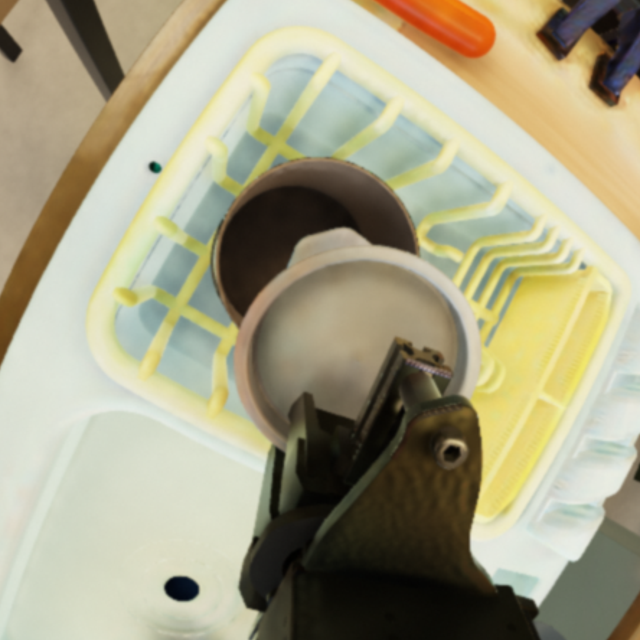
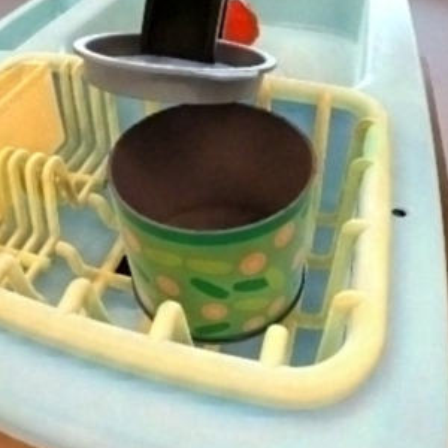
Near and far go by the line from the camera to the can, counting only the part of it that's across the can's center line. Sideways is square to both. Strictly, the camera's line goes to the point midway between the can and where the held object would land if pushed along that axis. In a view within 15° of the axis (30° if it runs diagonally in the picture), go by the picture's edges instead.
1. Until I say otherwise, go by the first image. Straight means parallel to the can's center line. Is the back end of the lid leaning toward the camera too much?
Yes

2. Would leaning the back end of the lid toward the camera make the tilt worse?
Yes

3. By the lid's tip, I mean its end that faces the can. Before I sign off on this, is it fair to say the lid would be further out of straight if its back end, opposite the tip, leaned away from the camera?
No

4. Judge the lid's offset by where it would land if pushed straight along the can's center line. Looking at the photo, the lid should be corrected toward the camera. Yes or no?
Yes

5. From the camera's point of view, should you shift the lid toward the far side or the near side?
The near side

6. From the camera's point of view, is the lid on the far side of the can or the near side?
The far side

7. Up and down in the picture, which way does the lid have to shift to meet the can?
Up

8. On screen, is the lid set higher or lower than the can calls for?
lower

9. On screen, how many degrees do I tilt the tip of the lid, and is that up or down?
17°, down
